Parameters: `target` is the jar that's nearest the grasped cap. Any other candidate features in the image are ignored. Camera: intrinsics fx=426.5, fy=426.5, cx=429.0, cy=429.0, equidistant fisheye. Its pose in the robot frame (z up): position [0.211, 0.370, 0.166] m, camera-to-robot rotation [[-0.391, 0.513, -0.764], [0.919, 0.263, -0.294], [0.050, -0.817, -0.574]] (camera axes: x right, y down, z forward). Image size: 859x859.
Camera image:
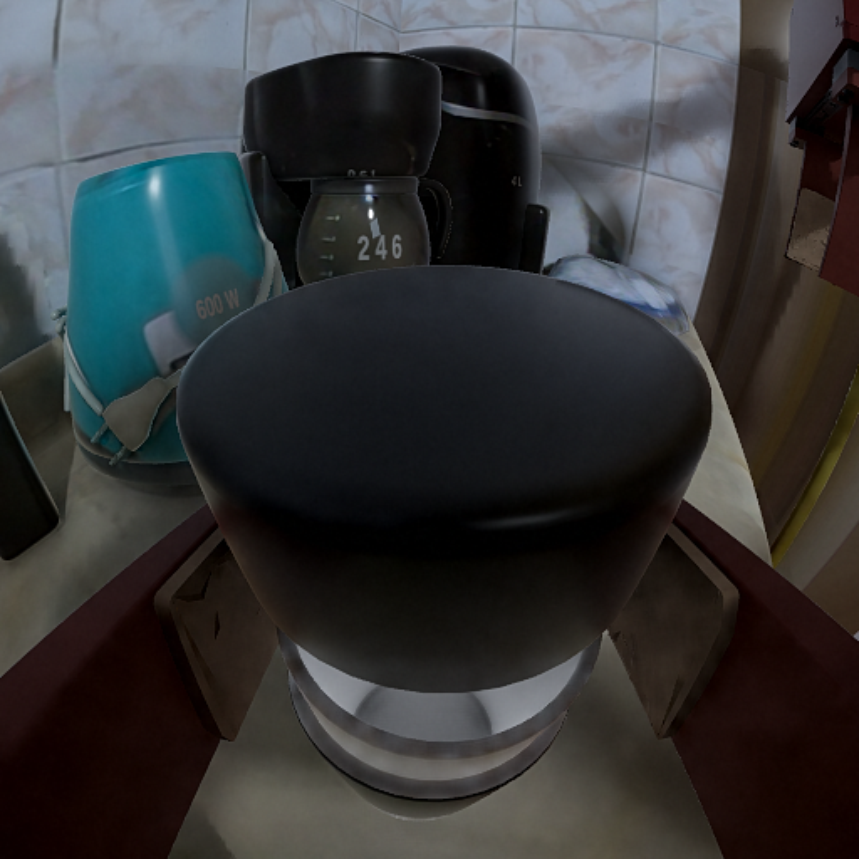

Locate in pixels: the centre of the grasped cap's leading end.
(443, 497)
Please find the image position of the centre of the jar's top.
(442, 590)
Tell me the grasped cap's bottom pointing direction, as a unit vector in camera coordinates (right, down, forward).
[0.01, 0.82, 0.58]
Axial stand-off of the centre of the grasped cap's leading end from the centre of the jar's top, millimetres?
8.2 mm
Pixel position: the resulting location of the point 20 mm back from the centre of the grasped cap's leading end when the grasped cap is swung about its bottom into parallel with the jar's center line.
(457, 346)
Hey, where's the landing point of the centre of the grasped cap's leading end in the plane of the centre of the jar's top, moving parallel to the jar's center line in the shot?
(439, 539)
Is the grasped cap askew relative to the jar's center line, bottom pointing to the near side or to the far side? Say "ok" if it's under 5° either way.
ok
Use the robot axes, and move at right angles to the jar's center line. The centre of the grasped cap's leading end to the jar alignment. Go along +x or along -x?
+x
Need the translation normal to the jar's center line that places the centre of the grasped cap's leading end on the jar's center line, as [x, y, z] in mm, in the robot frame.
[7.5, 3.5, 0.0]
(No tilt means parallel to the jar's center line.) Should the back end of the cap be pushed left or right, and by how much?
Right, 4°
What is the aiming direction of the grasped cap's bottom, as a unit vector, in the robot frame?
[-0.03, 0.06, -1.00]
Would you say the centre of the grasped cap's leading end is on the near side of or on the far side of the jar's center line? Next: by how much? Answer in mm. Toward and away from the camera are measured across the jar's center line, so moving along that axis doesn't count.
far side, 8.2 mm
